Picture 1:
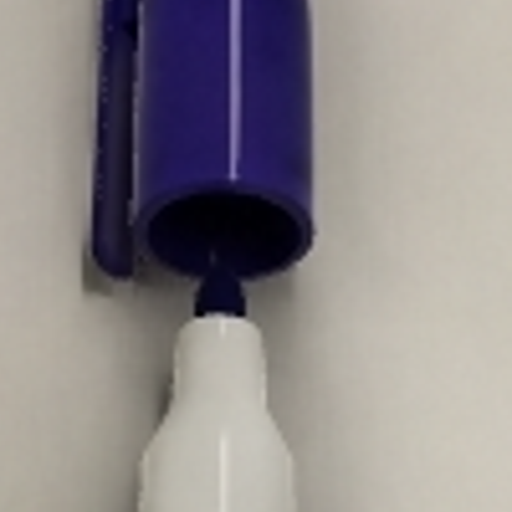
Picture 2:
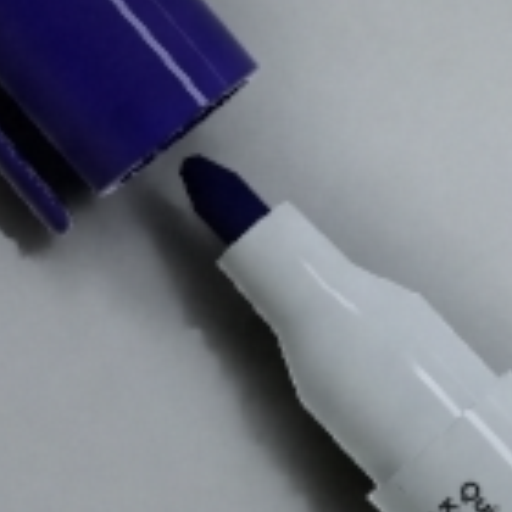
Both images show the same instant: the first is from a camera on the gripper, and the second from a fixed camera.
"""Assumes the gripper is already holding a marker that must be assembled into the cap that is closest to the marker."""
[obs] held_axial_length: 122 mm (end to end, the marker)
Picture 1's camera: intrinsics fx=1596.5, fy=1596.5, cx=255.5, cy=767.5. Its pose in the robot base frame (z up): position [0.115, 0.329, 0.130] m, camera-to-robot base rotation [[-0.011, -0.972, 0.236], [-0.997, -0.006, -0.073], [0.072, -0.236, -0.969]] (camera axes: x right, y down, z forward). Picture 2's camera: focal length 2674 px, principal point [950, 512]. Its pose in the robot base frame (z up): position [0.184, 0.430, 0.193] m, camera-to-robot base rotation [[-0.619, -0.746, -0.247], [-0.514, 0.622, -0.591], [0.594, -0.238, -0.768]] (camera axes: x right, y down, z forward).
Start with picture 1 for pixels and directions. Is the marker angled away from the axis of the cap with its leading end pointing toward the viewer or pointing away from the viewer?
away
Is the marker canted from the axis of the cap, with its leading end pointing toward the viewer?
no
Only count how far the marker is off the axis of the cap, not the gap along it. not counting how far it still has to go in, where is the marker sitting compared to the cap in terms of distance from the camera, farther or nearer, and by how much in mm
farther, 2 mm
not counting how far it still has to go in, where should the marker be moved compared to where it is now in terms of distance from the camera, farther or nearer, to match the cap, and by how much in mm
nearer, 2 mm
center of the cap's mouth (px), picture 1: [223, 236]
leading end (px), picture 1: [221, 265]
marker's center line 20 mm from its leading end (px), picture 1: [217, 470]
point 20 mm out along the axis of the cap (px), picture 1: [221, 453]
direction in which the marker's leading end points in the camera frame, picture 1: [0.01, -0.95, 0.32]
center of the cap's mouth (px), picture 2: [181, 133]
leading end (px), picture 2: [184, 158]
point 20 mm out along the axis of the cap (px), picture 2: [355, 335]
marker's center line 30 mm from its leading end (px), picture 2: [452, 447]
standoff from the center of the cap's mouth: 2 mm
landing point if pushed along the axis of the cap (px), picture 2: [170, 142]
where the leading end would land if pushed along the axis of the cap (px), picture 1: [221, 249]
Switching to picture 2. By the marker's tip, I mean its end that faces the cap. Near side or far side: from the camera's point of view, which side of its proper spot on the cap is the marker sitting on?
Far side
